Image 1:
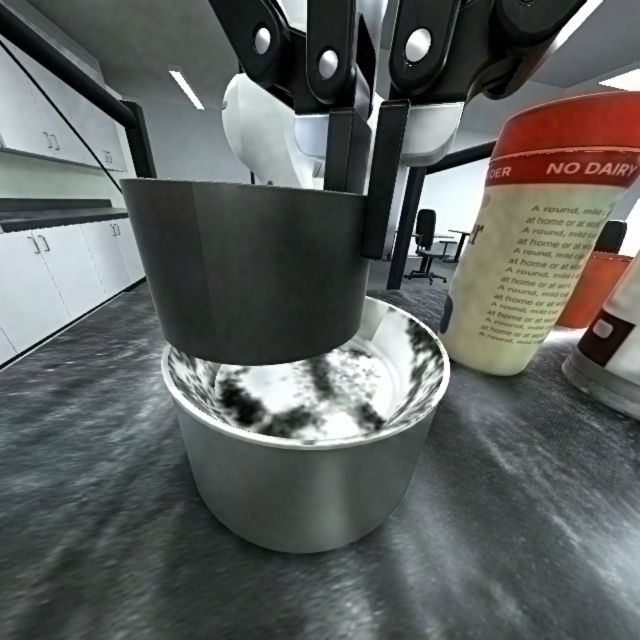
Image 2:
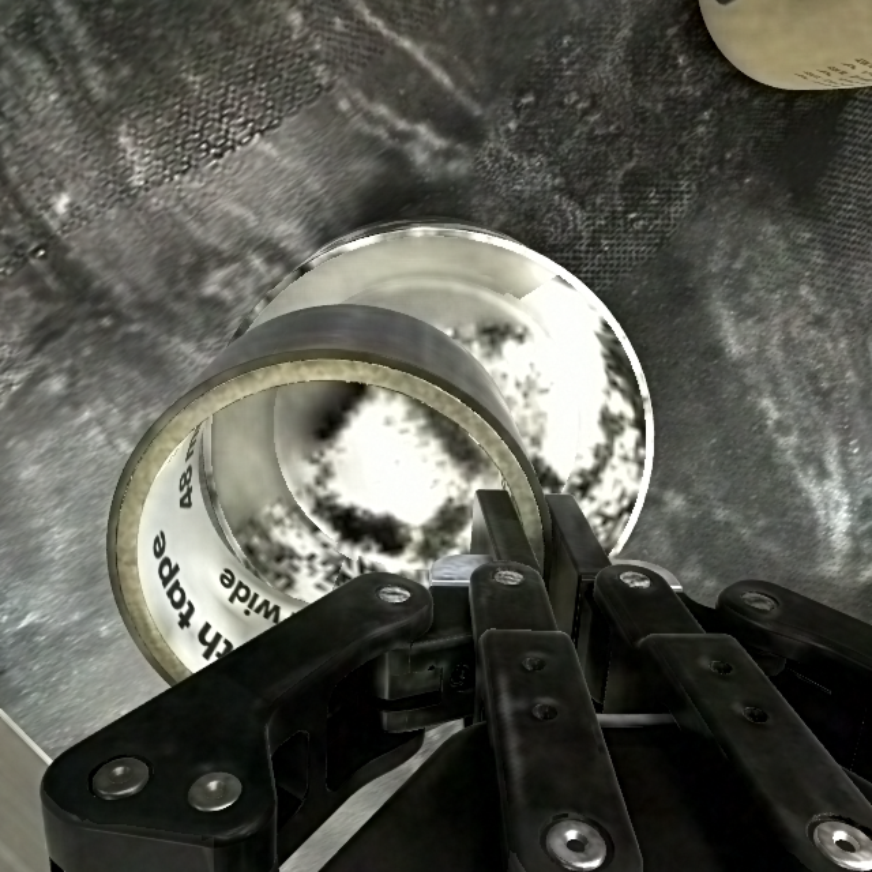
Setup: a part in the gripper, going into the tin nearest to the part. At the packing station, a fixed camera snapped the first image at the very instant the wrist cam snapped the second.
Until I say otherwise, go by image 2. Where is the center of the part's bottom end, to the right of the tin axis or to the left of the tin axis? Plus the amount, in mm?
Left, 20.8 mm
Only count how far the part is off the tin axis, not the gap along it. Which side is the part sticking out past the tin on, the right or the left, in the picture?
left
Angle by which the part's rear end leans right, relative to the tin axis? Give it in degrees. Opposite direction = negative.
0
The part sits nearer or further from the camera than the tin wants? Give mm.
Further, 2.5 mm.
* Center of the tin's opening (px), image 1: (310, 328)
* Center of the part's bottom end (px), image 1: (269, 308)
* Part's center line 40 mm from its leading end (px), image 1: (264, 216)
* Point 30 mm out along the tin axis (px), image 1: (313, 264)
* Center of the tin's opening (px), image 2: (430, 460)
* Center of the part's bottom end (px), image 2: (349, 476)
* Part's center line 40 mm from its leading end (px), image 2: (337, 547)
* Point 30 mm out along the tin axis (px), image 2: (436, 505)
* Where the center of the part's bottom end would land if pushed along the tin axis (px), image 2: (351, 467)
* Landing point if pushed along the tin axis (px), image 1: (269, 320)
